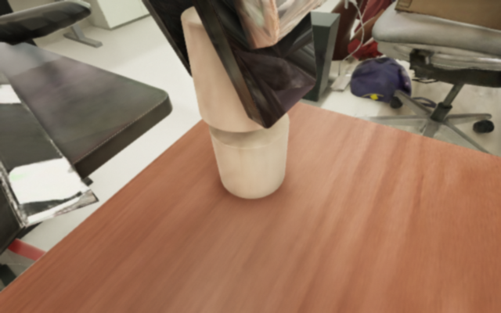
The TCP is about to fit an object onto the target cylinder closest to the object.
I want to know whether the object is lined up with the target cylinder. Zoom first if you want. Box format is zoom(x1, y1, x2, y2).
zoom(150, 40, 310, 200)
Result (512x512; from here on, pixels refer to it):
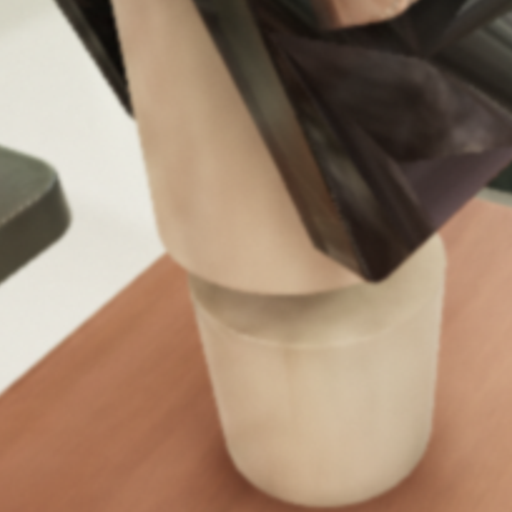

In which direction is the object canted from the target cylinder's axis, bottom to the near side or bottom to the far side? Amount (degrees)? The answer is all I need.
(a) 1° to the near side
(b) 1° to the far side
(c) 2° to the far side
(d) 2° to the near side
d

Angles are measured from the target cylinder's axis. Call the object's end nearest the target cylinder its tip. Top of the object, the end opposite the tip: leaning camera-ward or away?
Away

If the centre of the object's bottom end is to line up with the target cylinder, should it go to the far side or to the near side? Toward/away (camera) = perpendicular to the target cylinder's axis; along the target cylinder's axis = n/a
Near side

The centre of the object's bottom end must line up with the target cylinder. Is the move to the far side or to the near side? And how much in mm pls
1.9 mm to the near side

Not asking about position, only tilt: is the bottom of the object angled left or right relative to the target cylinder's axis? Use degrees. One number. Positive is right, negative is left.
-3

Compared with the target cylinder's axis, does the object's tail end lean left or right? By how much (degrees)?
3° right

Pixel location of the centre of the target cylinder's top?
(315, 254)

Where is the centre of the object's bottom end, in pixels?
(291, 214)

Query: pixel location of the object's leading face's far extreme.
(285, 149)

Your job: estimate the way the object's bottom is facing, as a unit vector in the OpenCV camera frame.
[0.02, 0.71, 0.70]

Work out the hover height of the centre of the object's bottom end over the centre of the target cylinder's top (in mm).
4.3

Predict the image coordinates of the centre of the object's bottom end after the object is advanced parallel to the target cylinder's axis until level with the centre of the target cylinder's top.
(295, 246)
